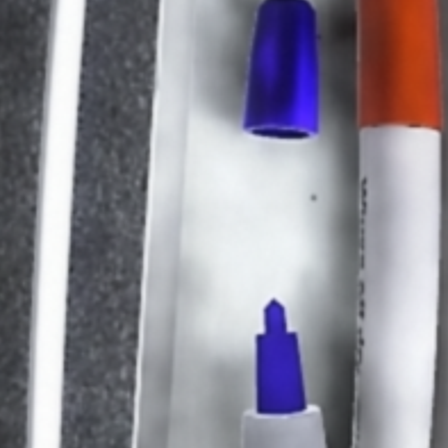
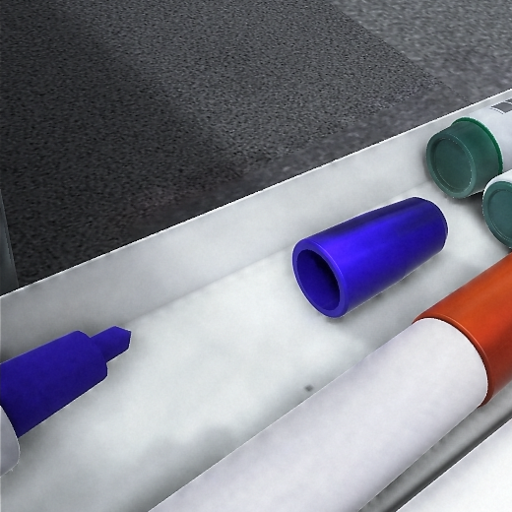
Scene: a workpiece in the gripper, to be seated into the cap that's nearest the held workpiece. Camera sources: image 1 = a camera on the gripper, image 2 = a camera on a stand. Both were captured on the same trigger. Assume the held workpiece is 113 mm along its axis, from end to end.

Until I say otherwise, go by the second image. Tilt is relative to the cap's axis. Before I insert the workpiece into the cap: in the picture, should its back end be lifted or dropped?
Lifted

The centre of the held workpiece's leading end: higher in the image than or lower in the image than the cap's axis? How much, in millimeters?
Higher, 6.0 mm

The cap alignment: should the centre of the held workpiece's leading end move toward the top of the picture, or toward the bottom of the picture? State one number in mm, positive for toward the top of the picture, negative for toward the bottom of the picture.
-6.0

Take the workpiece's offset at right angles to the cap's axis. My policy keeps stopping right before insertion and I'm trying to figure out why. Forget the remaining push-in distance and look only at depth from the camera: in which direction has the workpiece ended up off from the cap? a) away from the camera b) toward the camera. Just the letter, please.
b

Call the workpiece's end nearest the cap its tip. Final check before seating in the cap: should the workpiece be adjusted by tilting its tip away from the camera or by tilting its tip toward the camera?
It should be adjusted by tilting its tip 8° toward the camera.
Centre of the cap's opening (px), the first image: x=280, y=133
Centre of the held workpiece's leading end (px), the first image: x=273, y=297
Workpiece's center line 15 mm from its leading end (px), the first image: x=279, y=374
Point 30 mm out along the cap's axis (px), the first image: x=271, y=280
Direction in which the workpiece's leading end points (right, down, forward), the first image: [-0.09, -0.99, -0.14]
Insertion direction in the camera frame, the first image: [0.06, -0.98, -0.17]
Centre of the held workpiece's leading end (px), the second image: x=131, y=331
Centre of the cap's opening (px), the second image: x=318, y=280
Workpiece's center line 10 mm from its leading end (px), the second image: x=69, y=366
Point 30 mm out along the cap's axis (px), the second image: x=162, y=360
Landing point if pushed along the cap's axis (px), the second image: x=312, y=244
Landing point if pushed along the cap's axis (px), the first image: x=284, y=127
